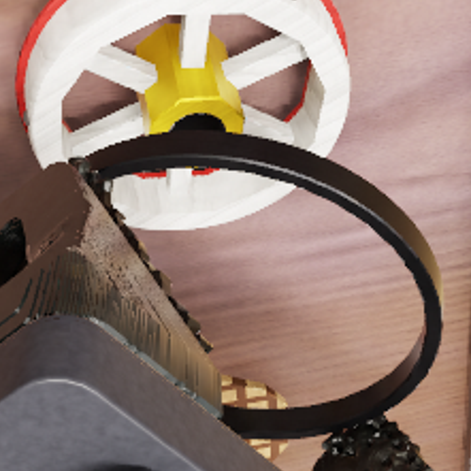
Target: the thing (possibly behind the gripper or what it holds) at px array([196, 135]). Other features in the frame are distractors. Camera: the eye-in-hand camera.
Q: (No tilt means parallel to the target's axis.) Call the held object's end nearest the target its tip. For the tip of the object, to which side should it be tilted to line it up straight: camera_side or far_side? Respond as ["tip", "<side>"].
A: ["tip", "camera_side"]
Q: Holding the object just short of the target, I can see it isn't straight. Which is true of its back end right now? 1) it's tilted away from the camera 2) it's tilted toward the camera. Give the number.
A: 2
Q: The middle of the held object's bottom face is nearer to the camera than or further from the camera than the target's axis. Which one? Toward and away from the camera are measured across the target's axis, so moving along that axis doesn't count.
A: nearer
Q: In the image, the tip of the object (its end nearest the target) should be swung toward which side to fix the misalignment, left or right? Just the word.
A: left
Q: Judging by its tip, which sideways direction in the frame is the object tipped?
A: Right
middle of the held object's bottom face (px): (230, 290)
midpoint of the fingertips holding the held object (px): (212, 319)
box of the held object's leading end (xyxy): [26, 129, 442, 415]
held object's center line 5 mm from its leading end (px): (225, 312)
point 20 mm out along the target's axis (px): (213, 207)
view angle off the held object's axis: 49°
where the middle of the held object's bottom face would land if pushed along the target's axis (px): (188, 115)
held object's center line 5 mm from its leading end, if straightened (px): (235, 313)
